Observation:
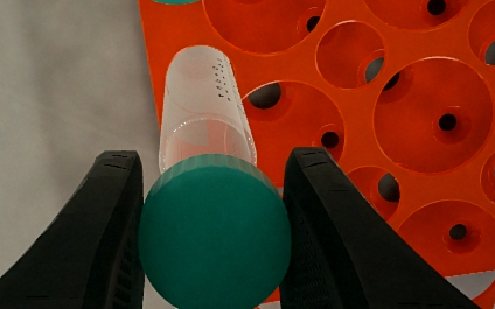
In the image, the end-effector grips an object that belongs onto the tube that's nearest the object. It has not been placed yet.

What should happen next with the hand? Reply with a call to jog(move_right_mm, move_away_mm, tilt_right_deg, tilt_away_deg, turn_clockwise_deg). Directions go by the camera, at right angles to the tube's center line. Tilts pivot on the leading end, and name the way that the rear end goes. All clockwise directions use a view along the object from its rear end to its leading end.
jog(0.2, -3.7, 0, 9, 0)
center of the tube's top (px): (207,160)
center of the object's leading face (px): (213,225)
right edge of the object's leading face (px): (286,217)
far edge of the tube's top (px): (213,207)
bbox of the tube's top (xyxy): [158, 112, 257, 207]
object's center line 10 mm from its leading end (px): (214,242)
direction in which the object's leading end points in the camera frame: [0.03, -0.06, 1.00]
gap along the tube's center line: 19 mm
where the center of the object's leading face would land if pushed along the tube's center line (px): (208,181)
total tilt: 9°
